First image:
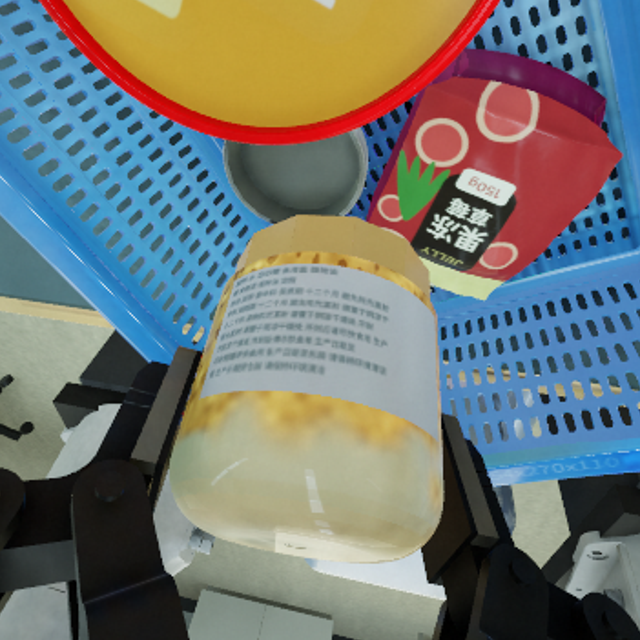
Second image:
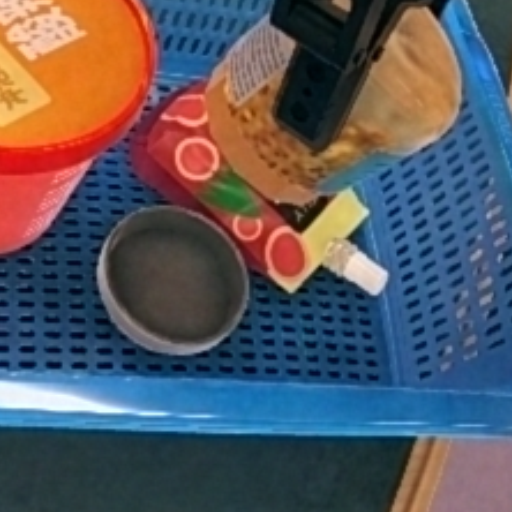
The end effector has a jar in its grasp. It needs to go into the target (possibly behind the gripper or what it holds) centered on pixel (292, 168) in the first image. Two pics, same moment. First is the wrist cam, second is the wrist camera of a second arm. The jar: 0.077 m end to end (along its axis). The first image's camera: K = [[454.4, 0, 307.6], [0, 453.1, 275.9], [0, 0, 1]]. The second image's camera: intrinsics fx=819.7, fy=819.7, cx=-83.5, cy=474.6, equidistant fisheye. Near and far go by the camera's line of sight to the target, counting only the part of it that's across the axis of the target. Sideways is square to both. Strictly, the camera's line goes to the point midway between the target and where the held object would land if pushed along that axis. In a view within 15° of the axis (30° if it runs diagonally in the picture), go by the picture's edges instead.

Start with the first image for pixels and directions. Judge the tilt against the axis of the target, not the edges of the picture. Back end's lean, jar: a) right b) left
a
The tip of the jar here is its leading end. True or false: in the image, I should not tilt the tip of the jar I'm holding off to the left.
True
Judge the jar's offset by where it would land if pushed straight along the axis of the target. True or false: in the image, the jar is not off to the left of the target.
True
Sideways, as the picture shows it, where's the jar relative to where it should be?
Too far right
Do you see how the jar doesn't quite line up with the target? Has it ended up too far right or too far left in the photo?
It's ended up too far right.
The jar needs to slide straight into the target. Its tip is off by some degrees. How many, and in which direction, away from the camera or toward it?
13 degrees, toward the camera.
